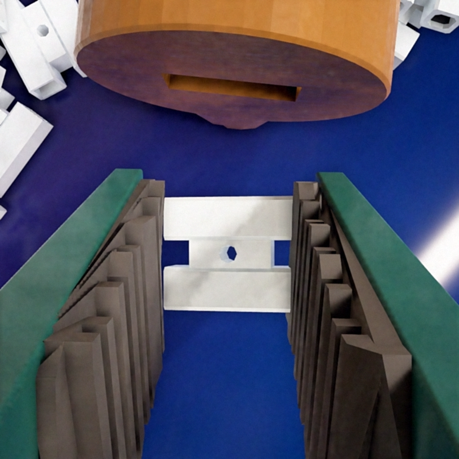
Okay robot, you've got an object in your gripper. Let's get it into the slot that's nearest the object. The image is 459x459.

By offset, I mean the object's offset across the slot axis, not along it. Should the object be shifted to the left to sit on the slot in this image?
Yes

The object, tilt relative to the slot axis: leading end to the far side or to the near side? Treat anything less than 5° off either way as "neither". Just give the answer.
neither

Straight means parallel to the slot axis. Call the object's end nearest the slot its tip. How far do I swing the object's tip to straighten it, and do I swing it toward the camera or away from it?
2°, toward the camera

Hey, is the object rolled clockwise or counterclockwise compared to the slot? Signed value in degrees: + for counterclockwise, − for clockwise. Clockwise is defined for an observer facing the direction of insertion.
+8

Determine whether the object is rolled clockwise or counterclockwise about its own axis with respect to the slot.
counterclockwise

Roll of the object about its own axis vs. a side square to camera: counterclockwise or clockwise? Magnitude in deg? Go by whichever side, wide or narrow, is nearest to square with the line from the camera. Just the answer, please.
counterclockwise, 9°

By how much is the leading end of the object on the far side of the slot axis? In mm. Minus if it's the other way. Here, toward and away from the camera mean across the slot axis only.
-0.1

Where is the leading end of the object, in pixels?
(231, 198)

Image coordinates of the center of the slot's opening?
(231, 88)

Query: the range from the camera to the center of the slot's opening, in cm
8.6 cm

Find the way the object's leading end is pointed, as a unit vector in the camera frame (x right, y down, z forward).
[0.00, -1.00, 0.02]

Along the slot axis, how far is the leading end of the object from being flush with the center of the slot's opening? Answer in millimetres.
17.4 mm

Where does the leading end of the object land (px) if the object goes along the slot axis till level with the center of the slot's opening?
(243, 89)
